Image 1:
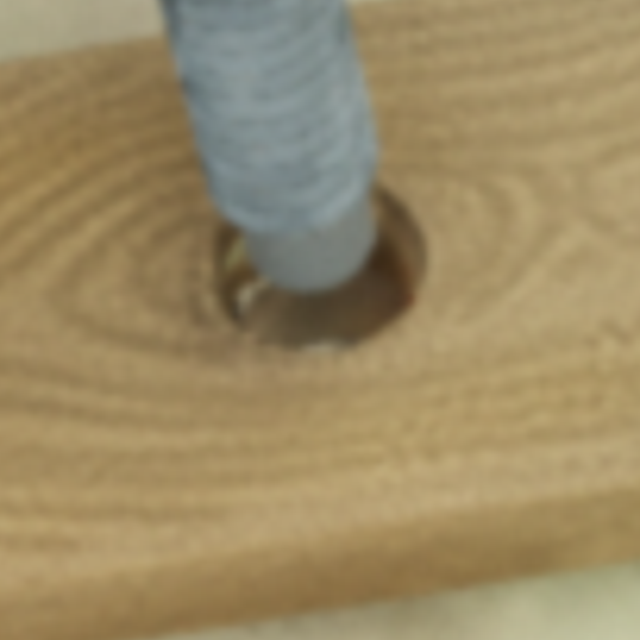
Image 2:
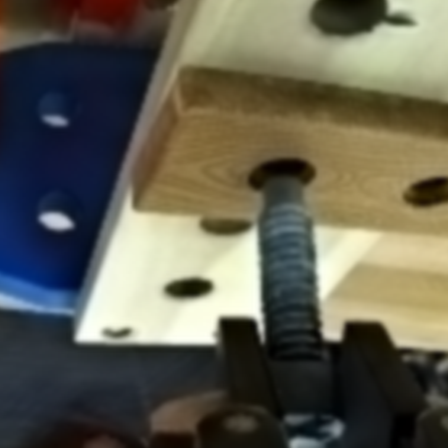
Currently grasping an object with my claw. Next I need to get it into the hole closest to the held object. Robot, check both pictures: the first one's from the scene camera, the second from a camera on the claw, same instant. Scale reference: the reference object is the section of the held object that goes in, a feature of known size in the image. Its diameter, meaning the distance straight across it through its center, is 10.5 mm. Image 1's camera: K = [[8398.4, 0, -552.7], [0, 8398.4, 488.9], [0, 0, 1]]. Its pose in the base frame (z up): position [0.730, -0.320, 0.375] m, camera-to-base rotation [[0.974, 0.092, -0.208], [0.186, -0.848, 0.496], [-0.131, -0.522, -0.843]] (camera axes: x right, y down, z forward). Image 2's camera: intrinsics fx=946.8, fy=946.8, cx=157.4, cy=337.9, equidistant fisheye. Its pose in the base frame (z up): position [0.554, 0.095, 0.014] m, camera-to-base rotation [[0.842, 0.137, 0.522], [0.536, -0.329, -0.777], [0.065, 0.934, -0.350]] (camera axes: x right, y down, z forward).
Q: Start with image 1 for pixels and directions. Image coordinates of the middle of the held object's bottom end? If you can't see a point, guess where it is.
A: [311, 242]

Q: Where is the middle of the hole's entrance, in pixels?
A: [315, 261]

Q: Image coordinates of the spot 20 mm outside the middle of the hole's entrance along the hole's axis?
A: [301, 86]

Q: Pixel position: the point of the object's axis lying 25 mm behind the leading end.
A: [255, 11]

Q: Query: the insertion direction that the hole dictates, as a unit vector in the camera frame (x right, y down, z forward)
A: [0.13, 0.52, 0.84]

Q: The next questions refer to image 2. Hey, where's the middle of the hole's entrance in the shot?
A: [281, 176]

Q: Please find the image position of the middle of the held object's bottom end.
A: [282, 185]

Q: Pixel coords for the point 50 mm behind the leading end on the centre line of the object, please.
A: [297, 419]

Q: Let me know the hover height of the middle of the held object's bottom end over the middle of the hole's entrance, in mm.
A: 2.2 mm

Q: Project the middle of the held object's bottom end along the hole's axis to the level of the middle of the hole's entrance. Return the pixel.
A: [281, 176]

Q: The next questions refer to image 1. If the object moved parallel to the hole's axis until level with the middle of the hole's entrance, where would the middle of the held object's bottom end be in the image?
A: [313, 260]

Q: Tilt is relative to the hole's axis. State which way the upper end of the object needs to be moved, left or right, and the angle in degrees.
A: Right, 5 degrees

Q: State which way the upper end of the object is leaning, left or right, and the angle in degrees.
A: Left, 5 degrees

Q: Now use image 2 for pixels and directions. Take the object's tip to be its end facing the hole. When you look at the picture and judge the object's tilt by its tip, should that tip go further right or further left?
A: The tip should go further left.
